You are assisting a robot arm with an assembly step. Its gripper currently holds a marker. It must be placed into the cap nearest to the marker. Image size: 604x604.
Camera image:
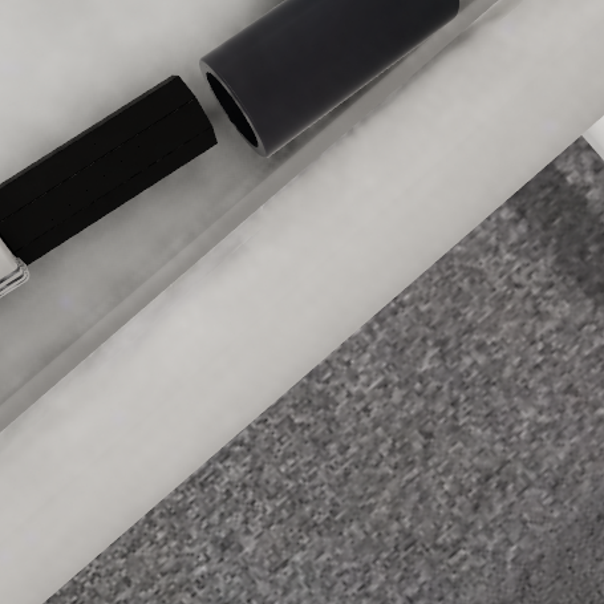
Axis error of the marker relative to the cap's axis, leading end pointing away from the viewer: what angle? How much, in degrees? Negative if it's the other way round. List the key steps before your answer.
If it were straight, the marker would be seen about 83° from end-on
It's seen about 80° from end-on
Its tail end leans 83 - 80 = 3° toward the viewer, so its leading end points away from the viewer
=> +3
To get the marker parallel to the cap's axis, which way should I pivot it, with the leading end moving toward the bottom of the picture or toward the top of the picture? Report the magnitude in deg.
3° up
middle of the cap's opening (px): [233, 108]
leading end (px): [195, 109]
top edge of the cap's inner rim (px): [207, 70]
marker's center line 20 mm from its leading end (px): [94, 173]
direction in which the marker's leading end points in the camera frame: [0.83, -0.55, 0.07]
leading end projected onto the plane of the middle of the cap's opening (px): [222, 89]
